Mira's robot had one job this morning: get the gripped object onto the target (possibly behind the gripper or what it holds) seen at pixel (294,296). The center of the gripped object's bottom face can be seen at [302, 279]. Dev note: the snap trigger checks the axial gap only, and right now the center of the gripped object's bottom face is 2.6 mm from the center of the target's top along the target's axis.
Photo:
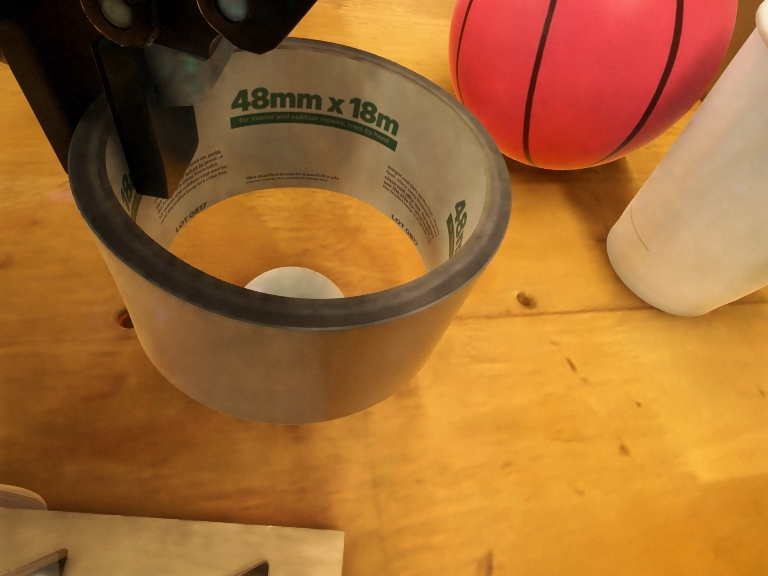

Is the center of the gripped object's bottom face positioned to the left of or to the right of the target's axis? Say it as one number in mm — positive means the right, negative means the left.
2
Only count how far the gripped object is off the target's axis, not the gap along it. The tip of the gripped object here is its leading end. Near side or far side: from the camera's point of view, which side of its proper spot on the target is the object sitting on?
Far side
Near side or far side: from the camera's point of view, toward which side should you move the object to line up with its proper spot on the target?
Near side
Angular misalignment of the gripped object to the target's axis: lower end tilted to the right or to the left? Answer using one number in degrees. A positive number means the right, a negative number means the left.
-1
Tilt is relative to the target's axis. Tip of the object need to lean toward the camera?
No
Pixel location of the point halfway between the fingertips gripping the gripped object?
[134, 163]
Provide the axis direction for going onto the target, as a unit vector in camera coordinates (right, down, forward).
[-0.19, 0.53, 0.83]
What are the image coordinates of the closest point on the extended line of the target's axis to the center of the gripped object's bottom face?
[294, 292]
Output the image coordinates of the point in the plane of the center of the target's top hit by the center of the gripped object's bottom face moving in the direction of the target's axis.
[302, 284]
